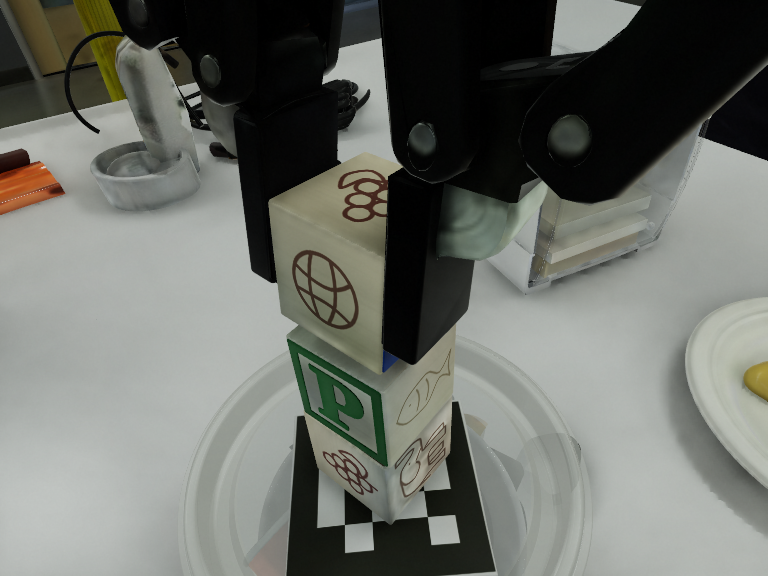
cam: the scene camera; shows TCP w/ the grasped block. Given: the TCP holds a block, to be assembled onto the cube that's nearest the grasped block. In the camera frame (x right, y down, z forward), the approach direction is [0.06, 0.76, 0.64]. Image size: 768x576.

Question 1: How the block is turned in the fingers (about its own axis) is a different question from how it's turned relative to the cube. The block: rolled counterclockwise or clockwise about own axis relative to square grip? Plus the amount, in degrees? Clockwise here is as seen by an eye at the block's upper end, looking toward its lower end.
1° clockwise

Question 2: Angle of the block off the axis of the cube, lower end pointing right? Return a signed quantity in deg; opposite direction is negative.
-5

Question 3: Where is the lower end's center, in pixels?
(370, 309)

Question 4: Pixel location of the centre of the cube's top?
(371, 324)

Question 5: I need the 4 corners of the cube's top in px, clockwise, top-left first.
(282, 335), (363, 270), (459, 313), (382, 394)

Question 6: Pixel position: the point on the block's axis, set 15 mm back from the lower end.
(372, 256)

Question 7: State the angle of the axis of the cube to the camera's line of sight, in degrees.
46

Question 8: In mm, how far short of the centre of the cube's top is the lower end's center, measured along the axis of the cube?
5 mm

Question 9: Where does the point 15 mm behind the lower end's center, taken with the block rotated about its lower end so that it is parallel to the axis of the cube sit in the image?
(365, 256)

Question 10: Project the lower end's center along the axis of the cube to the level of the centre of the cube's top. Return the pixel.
(372, 324)
